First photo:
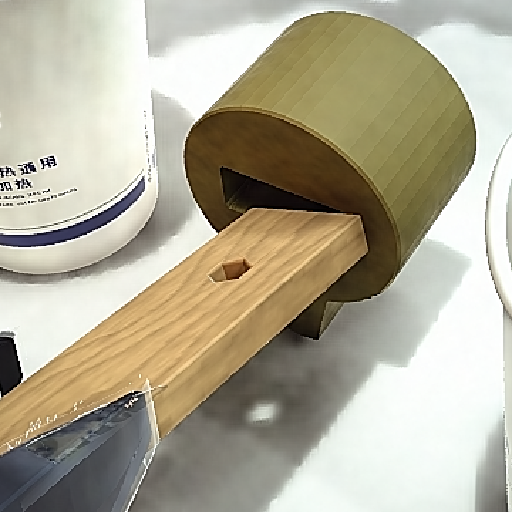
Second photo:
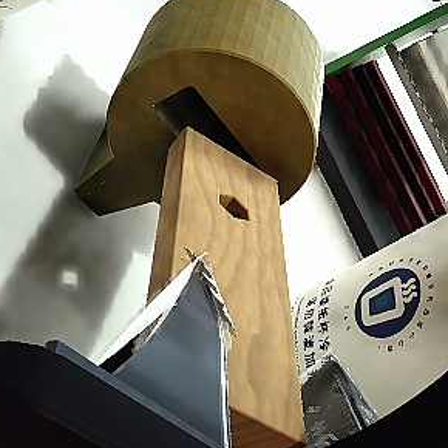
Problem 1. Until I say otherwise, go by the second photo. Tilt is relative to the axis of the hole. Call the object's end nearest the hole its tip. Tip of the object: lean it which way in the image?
Right
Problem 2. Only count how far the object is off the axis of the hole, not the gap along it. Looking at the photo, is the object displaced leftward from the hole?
No
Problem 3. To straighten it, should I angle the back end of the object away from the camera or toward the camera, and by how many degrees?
Away from the camera, 12 degrees
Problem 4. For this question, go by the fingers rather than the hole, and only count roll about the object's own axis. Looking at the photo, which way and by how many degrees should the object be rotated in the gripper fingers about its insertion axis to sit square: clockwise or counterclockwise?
clockwise, 7°
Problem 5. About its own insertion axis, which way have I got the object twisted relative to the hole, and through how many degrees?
Counterclockwise, through 20 degrees.
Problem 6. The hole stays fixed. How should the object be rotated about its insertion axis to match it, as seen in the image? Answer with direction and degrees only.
clockwise 20 degrees
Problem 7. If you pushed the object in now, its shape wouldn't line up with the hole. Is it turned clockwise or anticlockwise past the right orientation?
It's turned anticlockwise past it.
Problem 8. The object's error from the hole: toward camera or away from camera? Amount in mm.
Away from camera, 4 mm.
